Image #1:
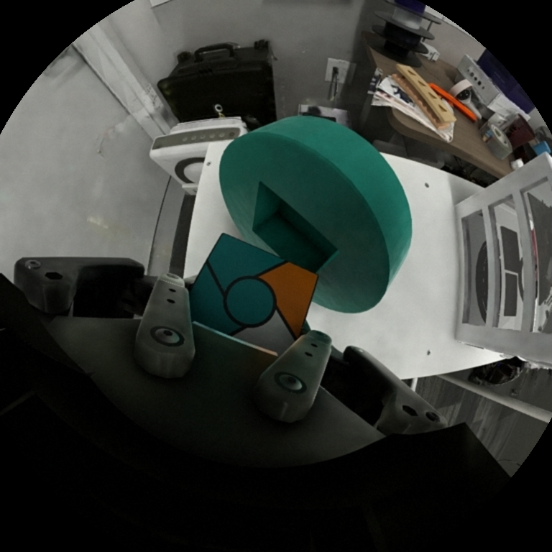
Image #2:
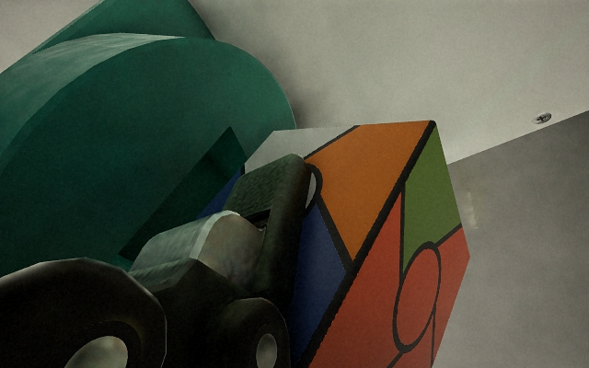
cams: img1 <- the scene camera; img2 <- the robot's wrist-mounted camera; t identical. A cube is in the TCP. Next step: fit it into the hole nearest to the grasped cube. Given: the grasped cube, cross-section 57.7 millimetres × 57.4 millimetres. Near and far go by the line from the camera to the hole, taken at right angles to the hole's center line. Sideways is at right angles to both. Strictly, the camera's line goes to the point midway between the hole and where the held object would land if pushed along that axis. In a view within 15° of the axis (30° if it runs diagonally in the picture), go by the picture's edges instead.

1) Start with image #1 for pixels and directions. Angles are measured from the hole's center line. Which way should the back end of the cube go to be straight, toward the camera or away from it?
Away from the camera, by 9°.
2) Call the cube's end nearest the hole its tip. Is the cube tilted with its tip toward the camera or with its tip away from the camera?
It's tilted 9° with its tip away from the camera.
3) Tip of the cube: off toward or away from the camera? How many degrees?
Away, 9°
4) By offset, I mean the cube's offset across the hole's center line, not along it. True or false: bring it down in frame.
False
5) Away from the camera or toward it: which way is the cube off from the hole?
away
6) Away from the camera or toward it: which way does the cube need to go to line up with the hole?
toward
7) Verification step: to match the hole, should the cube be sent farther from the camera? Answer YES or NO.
NO
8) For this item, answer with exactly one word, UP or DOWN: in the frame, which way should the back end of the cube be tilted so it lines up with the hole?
UP
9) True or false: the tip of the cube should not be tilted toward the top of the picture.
True
